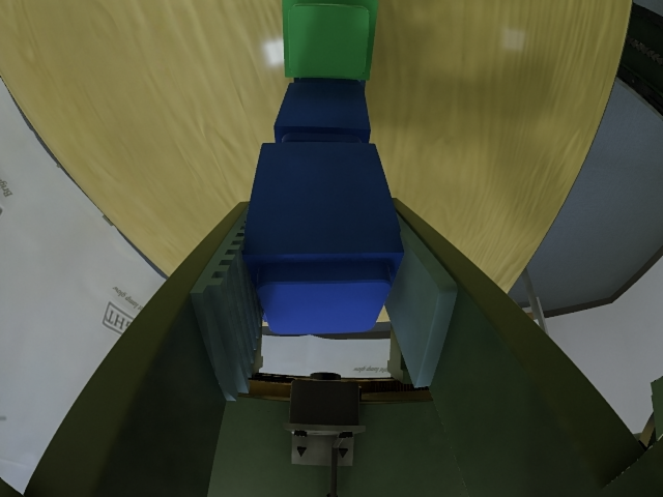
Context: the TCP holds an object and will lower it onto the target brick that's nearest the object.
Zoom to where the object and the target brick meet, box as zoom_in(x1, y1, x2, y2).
zoom_in(190, 50, 500, 360)
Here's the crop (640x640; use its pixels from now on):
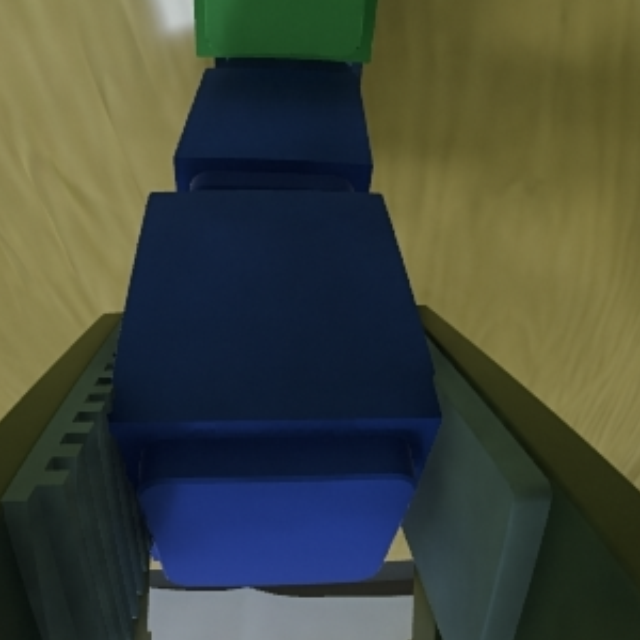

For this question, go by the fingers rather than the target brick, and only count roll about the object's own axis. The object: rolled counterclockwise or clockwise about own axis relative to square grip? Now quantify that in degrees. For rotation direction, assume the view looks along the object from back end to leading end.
Clockwise, 1.5 deg

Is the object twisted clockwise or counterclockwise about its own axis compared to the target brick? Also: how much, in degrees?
Clockwise, 0.6 deg

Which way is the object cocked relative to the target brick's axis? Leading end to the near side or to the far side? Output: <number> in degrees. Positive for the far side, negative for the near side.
2.2

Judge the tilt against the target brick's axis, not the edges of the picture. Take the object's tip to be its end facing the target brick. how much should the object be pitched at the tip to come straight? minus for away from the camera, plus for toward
+2.2°

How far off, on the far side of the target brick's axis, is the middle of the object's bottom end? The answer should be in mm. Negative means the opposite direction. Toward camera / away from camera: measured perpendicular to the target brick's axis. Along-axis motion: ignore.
-3.9

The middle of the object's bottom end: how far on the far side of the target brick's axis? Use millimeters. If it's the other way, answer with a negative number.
-3.9

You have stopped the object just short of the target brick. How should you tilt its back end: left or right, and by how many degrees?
Left, 4.4°
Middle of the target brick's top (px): (269, 253)
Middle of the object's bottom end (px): (263, 278)
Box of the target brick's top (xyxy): [184, 185, 358, 313]
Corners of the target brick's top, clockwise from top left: (184, 185), (358, 192), (341, 313), (195, 307)
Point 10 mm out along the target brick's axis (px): (266, 294)

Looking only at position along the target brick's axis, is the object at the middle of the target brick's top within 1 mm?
No
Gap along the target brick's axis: 10.6 mm
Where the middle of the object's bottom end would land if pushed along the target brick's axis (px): (267, 235)
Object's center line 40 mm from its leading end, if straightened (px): (246, 521)
